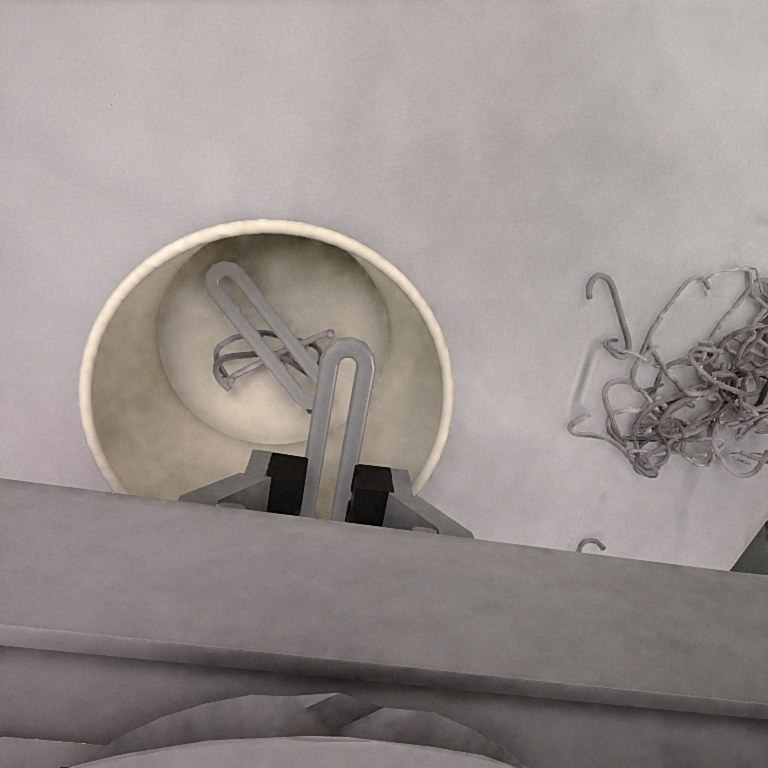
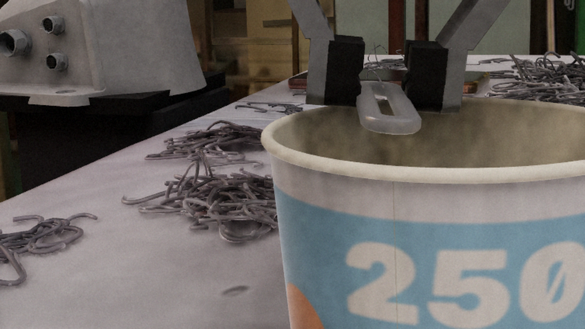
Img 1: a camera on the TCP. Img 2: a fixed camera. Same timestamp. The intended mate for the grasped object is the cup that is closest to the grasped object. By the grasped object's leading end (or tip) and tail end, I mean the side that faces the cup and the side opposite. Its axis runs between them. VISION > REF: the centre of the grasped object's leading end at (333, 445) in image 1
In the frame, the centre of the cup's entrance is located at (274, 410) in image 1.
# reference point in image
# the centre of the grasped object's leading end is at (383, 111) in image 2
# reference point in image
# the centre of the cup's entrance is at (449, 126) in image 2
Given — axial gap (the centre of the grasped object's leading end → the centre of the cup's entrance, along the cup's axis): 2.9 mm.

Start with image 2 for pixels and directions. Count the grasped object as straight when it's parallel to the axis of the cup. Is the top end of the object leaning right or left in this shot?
Right.
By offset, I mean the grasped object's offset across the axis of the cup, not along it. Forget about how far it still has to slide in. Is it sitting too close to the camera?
No
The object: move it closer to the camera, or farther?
Closer
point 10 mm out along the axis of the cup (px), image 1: (274, 426)
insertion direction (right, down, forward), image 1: [-0.15, -0.34, 0.93]
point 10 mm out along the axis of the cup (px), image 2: (450, 86)
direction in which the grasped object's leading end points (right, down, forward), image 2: [-0.07, 0.97, 0.24]
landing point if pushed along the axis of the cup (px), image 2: (383, 122)
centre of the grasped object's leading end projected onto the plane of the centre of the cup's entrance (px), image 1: (333, 440)
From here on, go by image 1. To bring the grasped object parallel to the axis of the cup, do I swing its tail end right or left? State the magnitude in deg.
right, 5.4°
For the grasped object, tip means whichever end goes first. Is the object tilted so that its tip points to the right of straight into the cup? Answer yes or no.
yes
